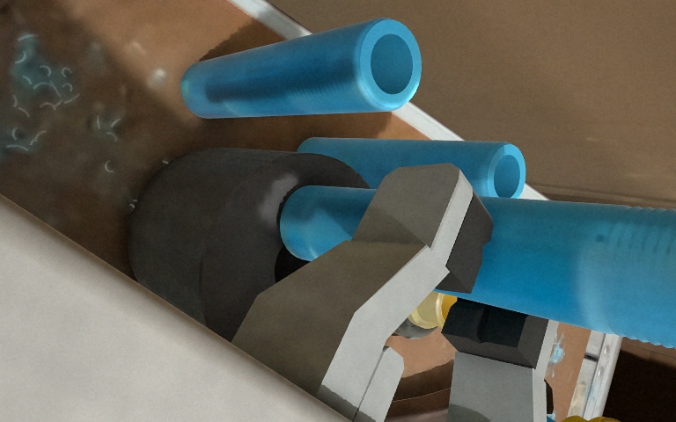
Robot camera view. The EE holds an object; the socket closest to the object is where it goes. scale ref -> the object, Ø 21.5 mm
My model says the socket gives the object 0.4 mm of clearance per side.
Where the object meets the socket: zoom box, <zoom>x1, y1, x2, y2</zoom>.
<zoom>190, 20, 580, 410</zoom>
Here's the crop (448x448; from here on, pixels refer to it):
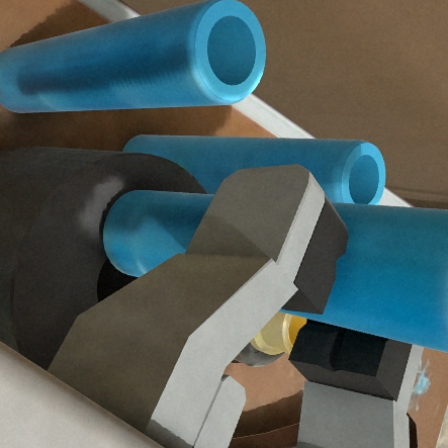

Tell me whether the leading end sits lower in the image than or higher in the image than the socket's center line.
higher

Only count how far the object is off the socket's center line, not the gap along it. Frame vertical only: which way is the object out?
Toward the top

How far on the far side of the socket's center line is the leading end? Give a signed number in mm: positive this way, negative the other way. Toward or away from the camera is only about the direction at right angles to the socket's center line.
-6

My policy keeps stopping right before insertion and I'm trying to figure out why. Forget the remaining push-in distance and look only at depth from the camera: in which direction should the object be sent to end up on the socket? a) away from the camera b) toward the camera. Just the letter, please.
a

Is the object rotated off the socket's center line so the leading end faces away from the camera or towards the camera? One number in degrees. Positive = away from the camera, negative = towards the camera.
-1

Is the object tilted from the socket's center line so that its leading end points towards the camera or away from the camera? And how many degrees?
1° towards

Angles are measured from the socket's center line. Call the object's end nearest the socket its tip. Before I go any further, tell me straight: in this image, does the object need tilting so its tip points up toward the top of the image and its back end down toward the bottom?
Yes

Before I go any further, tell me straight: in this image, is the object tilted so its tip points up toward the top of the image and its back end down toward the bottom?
No
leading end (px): (137, 232)
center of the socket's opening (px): (133, 283)
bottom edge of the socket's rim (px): (121, 325)
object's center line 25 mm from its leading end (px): (207, 243)
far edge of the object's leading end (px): (168, 243)
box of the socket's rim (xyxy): [97, 240, 167, 325]
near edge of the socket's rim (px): (99, 273)
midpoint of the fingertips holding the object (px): (336, 248)
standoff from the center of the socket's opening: 3 mm
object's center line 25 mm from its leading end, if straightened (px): (203, 248)
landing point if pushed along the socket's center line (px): (131, 231)
